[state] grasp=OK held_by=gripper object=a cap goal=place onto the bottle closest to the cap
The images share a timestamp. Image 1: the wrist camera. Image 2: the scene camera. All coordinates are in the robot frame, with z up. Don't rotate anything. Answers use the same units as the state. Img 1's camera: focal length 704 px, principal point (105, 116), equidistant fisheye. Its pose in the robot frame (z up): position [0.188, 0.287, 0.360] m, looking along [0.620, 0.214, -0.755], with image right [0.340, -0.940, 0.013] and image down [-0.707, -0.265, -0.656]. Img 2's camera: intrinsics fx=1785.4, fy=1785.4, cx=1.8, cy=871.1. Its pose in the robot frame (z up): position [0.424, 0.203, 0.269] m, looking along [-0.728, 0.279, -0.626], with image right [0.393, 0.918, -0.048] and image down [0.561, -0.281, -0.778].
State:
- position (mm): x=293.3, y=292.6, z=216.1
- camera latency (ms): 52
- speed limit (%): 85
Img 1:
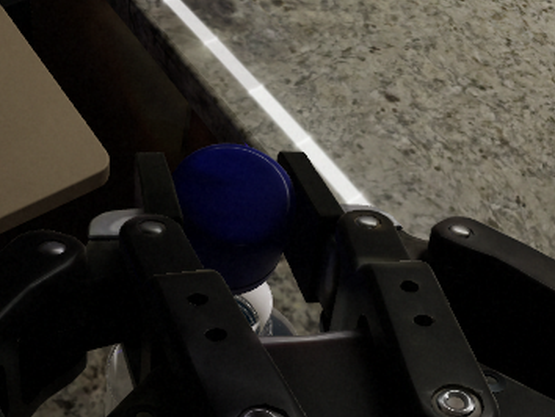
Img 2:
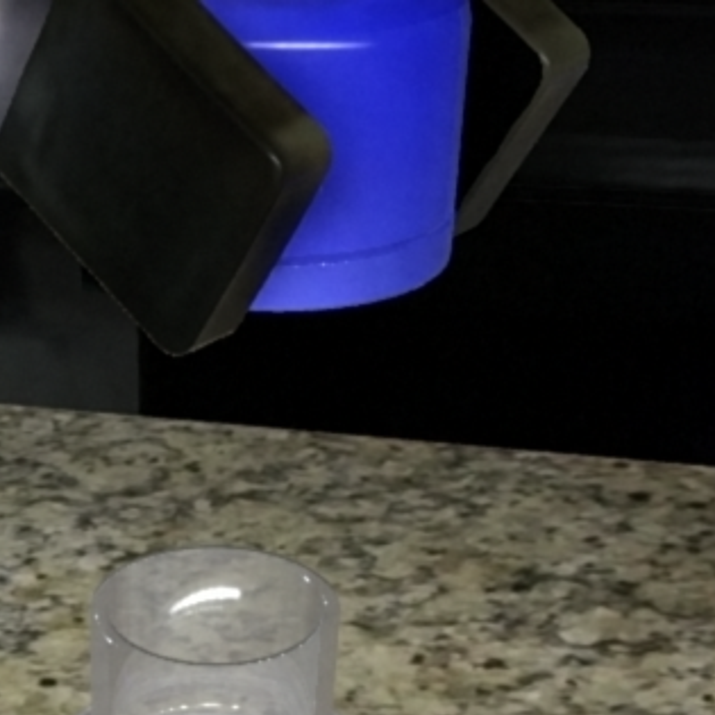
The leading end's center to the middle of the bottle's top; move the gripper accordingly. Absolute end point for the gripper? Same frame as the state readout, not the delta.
x=296.3, y=285.3, z=182.6
